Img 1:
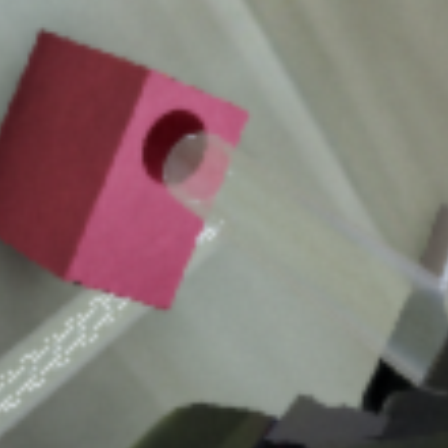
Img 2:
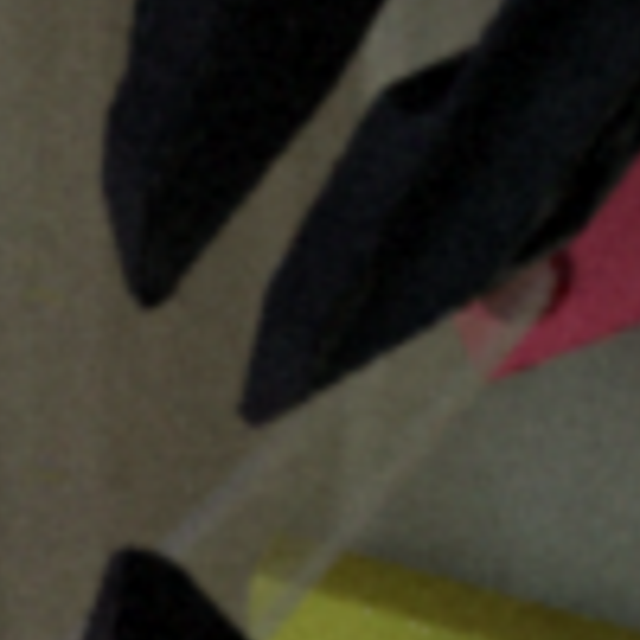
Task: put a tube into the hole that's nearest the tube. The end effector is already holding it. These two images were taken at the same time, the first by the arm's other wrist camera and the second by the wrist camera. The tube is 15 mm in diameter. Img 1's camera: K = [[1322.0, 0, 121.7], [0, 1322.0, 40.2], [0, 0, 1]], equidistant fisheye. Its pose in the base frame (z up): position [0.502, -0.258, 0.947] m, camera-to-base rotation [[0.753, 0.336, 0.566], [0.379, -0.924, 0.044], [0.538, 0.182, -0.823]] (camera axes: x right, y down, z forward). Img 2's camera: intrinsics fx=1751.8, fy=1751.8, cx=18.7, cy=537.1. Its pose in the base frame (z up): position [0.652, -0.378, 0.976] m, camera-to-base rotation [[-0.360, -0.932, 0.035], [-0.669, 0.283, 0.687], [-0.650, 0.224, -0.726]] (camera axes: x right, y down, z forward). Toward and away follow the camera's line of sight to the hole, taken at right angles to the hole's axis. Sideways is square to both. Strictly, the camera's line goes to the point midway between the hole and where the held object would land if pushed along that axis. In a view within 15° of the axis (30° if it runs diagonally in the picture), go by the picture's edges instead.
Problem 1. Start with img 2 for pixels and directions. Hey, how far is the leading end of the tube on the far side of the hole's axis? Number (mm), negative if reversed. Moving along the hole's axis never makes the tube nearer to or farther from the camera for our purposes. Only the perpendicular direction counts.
-2.1

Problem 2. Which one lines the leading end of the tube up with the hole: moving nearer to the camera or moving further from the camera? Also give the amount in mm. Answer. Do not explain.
2.1 mm further

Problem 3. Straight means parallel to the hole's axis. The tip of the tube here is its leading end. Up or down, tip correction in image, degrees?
Down 13°

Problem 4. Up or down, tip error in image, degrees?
Up 13°

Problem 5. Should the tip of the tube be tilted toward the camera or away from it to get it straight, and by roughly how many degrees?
Toward the camera, 7°

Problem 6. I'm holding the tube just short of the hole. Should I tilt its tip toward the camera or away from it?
Toward the camera.
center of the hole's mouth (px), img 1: [175, 147]
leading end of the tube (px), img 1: [198, 168]
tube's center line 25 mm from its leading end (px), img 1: [248, 204]
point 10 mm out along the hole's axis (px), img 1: [203, 160]
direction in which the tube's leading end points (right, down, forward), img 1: [-0.31, -0.17, 0.94]
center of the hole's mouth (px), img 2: [519, 270]
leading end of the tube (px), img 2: [500, 279]
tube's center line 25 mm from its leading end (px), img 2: [447, 338]
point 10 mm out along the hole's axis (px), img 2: [488, 278]
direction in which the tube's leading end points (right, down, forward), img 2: [0.49, -0.42, 0.77]
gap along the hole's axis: 10.7 mm
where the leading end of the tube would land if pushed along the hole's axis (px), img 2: [534, 271]
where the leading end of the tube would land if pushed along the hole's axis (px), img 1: [168, 155]
